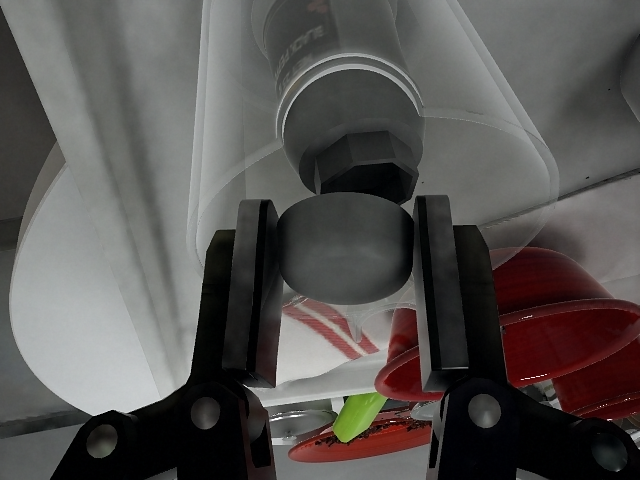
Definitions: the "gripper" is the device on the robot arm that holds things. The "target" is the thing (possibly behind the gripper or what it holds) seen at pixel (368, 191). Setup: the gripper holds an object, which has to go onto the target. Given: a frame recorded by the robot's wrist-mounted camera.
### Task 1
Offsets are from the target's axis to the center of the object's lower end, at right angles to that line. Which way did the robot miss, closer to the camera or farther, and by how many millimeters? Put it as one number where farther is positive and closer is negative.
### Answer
-2.6 mm
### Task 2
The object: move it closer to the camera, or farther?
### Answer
Farther
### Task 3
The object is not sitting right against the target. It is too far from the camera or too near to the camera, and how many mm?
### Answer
Too near to the camera, by 2.6 mm.
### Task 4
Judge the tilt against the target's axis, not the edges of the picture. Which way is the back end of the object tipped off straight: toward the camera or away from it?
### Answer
The back end is tipped toward the camera.
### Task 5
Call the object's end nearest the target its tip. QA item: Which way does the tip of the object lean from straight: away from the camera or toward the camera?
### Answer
The tip leans 2.4° away from the camera.
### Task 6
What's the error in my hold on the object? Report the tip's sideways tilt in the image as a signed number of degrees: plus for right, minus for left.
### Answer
10.4°
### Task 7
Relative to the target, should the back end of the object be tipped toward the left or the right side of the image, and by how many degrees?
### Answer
Toward the right side, 10.4 degrees
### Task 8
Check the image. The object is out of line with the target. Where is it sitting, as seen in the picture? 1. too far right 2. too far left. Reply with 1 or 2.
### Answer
2
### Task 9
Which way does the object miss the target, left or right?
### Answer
left
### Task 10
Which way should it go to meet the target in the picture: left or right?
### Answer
Right
